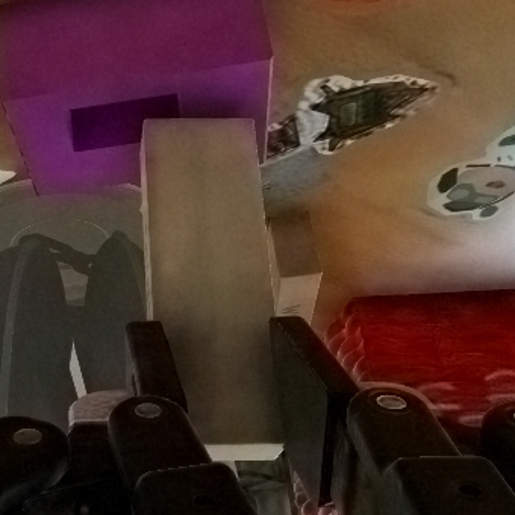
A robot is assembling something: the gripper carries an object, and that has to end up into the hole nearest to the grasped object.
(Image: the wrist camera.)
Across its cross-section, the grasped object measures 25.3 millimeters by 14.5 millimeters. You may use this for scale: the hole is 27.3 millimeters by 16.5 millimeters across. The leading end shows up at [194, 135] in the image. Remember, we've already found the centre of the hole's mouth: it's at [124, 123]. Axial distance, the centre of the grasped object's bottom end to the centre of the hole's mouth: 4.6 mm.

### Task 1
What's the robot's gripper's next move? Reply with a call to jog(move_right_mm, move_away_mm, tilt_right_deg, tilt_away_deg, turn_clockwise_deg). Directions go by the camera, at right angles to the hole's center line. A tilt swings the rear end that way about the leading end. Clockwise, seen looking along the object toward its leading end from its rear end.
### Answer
jog(-16.0, -2.6, 4, -1, -9)
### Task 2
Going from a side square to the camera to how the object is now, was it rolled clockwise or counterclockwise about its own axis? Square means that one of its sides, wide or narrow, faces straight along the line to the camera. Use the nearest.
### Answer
clockwise
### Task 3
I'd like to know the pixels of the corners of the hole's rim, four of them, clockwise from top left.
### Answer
[62, 111], [180, 92], [183, 135], [74, 152]
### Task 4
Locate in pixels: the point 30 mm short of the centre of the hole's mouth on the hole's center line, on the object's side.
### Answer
[137, 232]
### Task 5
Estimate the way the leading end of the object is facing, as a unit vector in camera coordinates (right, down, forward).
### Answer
[-0.01, -0.91, 0.41]
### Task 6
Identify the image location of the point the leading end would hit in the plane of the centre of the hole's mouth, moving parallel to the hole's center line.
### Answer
[192, 120]
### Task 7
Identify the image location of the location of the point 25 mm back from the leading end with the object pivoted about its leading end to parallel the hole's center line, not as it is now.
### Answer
[209, 227]
